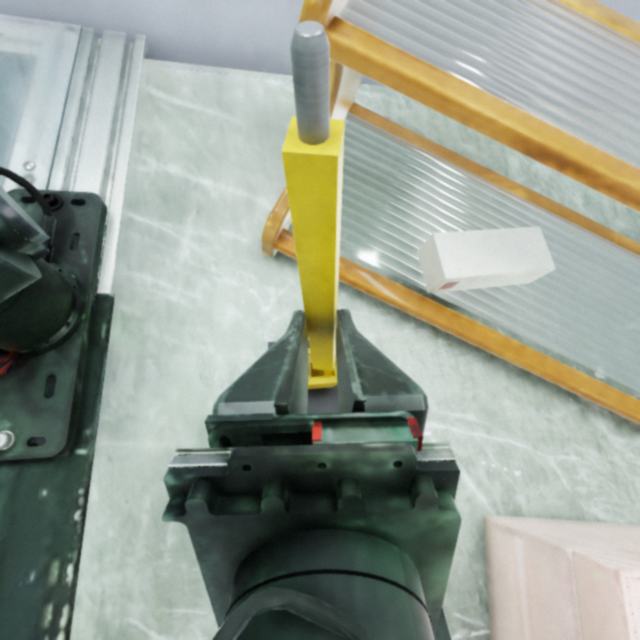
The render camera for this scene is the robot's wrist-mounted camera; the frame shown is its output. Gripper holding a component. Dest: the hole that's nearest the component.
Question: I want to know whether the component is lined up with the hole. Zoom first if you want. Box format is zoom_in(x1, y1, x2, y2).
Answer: zoom_in(270, 300, 370, 400)
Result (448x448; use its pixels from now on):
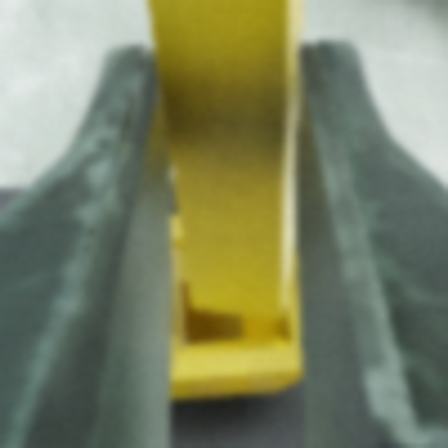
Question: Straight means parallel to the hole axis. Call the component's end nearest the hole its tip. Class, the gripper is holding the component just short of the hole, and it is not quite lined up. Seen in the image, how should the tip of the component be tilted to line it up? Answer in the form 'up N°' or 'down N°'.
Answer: up 9°
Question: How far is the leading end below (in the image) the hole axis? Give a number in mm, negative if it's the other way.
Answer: -1.7
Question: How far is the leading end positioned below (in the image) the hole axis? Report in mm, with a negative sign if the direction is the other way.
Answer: -1.7
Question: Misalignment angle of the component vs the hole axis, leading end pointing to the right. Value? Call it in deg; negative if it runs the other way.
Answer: 11
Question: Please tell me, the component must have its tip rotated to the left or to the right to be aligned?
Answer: To the left.
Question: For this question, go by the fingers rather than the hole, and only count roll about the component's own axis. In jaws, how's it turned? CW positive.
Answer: +10°
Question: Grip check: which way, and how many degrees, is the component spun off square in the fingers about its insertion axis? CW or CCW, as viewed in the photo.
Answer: CW 10°
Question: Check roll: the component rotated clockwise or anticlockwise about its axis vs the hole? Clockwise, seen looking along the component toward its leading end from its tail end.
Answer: clockwise
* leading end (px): [243, 277]
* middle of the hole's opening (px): [230, 292]
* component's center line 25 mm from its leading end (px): [240, 217]
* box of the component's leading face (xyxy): [195, 233, 290, 323]
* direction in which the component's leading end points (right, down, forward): [0.03, 0.45, 0.89]
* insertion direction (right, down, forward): [-0.17, 0.30, 0.94]
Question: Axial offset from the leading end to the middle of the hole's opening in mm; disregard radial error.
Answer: Can't tell exactly when looking along the axis: roughly 0 to 18 mm. A side view would settle it.
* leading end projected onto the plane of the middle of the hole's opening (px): [239, 282]
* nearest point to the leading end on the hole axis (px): [234, 288]
